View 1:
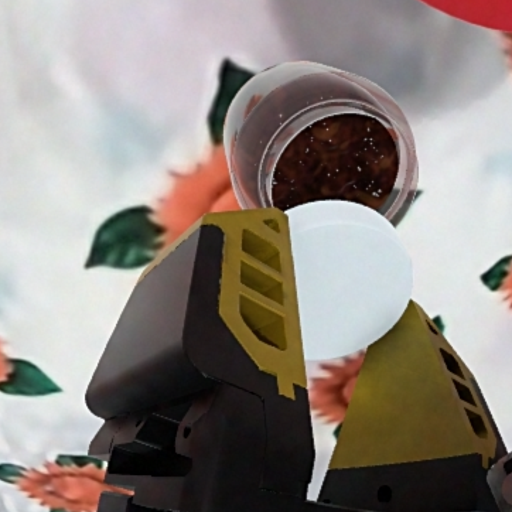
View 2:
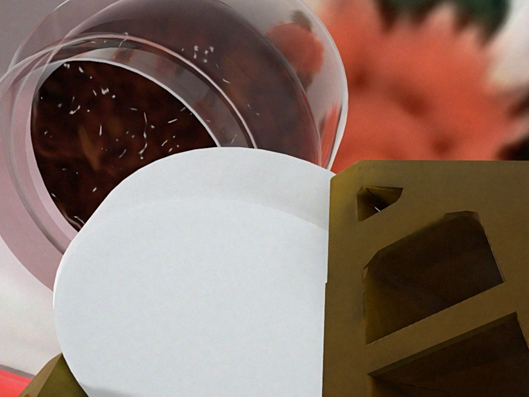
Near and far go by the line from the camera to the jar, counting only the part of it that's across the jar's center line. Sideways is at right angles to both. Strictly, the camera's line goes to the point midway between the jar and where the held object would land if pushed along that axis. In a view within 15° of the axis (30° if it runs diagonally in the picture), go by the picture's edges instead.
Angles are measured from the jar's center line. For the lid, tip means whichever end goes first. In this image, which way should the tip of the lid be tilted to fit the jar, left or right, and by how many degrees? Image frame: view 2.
Right, 6 degrees
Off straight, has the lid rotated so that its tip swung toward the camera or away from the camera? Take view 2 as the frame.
Toward the camera
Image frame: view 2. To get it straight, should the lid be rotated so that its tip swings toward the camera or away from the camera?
Away from the camera
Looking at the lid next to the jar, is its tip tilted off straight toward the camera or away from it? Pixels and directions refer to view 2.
Its tip is tilted off toward the camera.
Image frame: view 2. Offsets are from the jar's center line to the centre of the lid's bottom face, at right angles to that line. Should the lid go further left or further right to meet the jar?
left
